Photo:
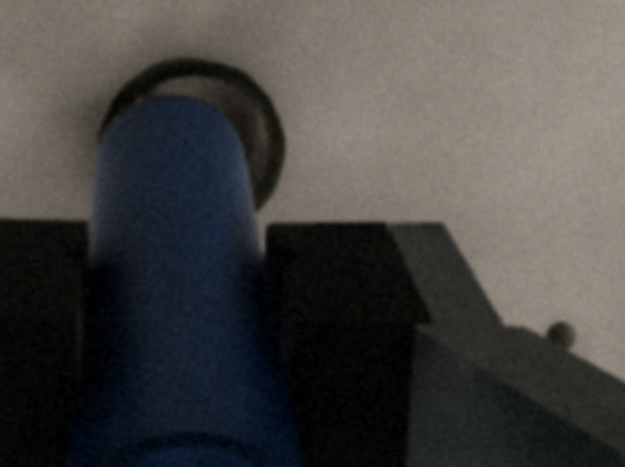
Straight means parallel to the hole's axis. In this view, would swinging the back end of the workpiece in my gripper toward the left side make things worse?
Yes
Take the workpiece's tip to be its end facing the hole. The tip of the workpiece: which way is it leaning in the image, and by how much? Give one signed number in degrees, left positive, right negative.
-5°
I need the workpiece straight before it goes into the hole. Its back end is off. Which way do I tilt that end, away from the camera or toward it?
Toward the camera.
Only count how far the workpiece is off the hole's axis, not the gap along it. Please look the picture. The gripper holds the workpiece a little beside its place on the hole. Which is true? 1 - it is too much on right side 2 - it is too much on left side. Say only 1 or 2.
2
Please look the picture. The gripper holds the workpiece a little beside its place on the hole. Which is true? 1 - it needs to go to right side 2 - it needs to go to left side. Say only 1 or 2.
1
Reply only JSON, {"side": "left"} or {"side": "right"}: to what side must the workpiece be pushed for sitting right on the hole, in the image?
{"side": "right"}
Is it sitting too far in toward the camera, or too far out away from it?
Too far in toward the camera
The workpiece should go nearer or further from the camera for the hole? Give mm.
Further, 2.5 mm.
